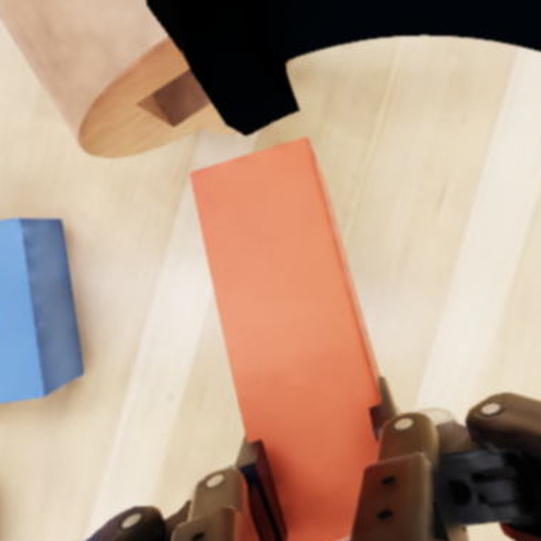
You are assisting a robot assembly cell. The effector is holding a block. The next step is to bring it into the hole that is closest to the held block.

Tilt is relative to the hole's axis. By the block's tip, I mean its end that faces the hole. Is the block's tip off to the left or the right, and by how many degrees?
The right, 17°

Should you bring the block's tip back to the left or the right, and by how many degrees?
The left, 17°

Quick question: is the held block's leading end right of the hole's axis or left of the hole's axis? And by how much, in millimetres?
0.6 mm left

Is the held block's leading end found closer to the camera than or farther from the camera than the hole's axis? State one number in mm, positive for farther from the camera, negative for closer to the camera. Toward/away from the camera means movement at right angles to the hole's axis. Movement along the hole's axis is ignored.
-0.5

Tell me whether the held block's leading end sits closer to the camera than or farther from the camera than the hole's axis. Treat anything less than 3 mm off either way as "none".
none

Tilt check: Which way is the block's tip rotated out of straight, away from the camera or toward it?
The tip is rotated 14° away from the camera.

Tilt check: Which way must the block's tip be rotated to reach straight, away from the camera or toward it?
The tip must be rotated 14° toward the camera.

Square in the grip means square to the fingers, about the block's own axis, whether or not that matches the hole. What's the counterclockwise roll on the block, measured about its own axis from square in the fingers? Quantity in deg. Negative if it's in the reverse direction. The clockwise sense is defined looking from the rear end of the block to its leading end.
0

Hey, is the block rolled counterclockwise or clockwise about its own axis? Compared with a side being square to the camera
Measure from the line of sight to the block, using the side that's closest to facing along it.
Counterclockwise

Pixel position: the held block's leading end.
[262, 173]

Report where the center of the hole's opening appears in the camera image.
[207, 83]

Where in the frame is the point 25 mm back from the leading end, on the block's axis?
[280, 246]

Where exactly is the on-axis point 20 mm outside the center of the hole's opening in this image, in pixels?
[240, 135]

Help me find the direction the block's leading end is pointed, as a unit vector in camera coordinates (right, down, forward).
[-0.25, -0.93, 0.26]

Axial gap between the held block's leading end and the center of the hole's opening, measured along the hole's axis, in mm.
34.4 mm

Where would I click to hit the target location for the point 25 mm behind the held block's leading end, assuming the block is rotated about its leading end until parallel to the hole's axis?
[303, 239]

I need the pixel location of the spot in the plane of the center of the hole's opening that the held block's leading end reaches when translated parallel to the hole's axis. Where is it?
[205, 84]
